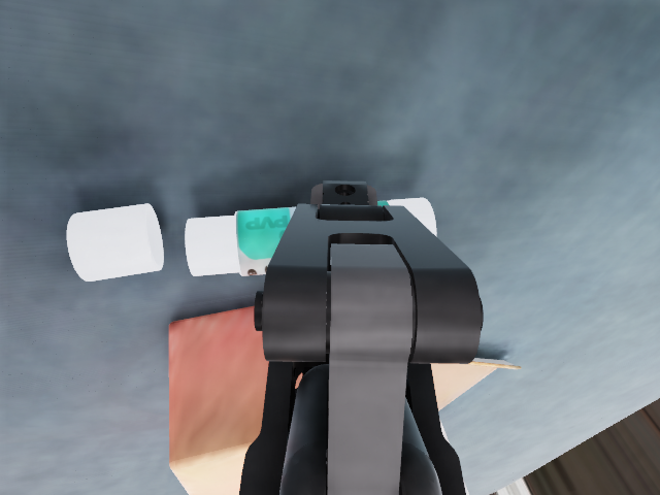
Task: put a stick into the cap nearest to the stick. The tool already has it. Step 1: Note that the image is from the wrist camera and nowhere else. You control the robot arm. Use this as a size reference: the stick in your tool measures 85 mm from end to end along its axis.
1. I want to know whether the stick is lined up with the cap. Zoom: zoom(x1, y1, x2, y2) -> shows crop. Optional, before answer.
zoom(120, 170, 300, 350)
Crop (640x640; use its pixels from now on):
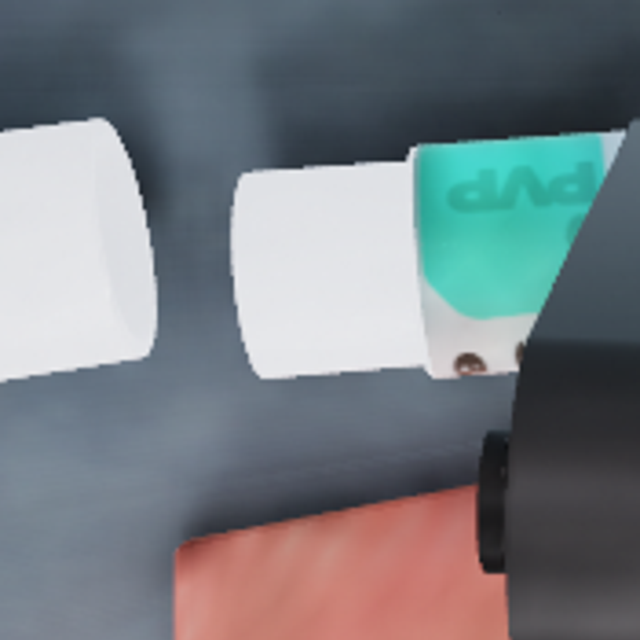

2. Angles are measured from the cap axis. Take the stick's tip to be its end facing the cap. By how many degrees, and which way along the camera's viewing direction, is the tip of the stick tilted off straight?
4° away from the camera

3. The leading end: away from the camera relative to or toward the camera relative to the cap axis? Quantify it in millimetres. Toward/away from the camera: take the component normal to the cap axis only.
Toward, 1.7 mm

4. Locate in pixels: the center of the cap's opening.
(125, 238)

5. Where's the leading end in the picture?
(255, 275)

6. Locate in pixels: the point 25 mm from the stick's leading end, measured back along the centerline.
(510, 255)

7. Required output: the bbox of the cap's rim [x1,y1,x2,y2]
[94, 134, 152, 341]

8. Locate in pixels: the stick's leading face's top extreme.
(246, 172)

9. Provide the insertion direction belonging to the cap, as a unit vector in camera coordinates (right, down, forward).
[-0.97, 0.16, -0.17]

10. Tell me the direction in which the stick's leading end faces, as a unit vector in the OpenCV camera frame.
[-0.99, 0.08, -0.11]

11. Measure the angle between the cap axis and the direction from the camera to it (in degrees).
79 deg

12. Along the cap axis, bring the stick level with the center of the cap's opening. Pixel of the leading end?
(131, 294)

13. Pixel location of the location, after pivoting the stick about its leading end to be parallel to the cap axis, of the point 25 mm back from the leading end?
(508, 236)

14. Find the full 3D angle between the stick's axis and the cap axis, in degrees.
6 deg
